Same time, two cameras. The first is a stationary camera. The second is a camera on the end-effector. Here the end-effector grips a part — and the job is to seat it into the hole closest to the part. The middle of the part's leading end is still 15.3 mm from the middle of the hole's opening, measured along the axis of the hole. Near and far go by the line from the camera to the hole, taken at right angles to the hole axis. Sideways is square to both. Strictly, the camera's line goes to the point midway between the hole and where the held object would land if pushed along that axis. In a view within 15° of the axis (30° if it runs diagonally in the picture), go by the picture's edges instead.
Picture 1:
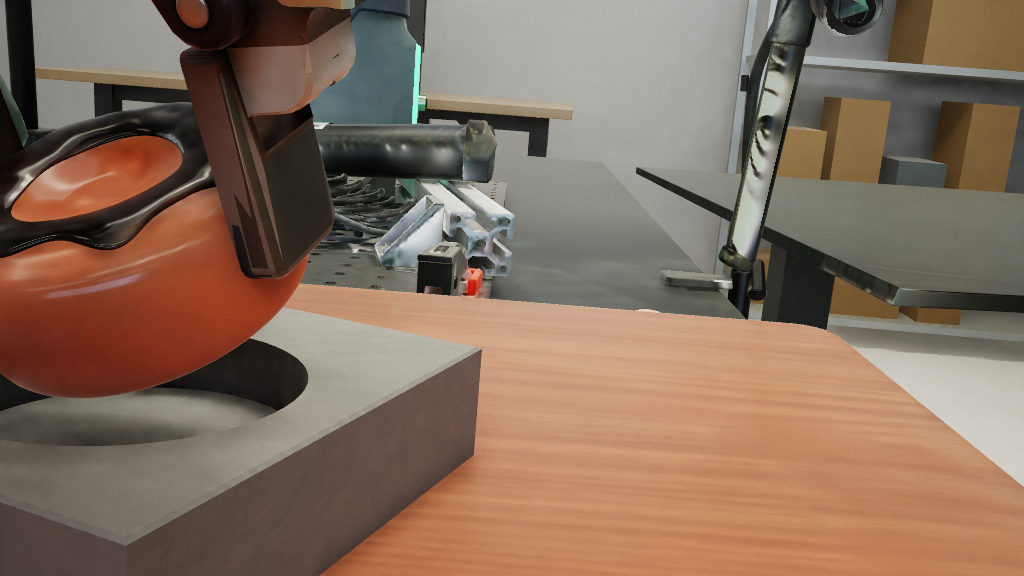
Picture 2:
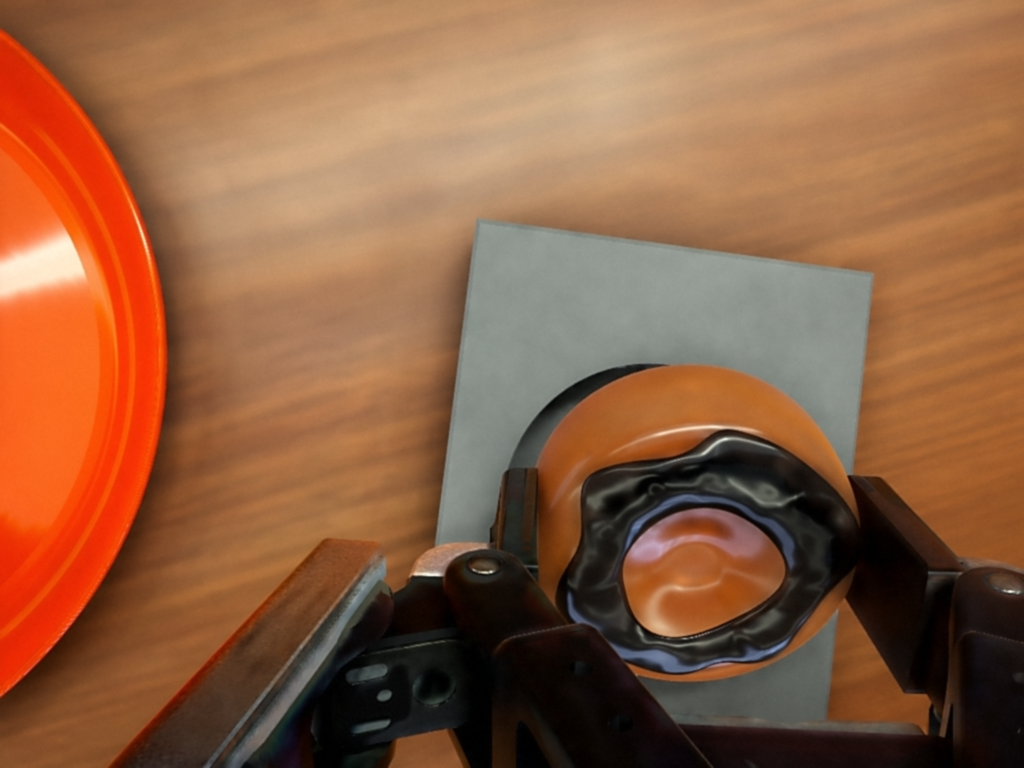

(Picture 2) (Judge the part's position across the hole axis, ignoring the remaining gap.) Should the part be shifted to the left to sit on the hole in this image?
Yes
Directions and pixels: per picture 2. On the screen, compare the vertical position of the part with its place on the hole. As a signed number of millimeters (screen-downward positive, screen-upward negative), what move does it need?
+5.8 mm
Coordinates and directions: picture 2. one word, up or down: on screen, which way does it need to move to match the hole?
down
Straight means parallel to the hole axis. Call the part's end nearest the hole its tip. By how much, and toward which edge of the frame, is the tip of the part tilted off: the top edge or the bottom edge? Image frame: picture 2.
28° toward the top edge
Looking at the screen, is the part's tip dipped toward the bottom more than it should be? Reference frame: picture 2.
No
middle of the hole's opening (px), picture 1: (127, 375)
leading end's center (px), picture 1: (158, 290)
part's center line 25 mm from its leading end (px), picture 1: (100, 176)
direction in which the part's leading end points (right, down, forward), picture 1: [0.16, 0.77, 0.62]
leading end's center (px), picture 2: (678, 491)
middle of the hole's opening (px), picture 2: (650, 512)
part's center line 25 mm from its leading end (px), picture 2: (697, 571)
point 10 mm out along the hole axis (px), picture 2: (661, 517)
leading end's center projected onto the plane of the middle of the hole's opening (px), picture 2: (660, 485)
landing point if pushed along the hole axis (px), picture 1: (158, 369)
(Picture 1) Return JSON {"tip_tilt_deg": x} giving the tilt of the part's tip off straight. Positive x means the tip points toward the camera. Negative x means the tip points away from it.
{"tip_tilt_deg": -20}
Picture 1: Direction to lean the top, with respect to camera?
Away from the camera.
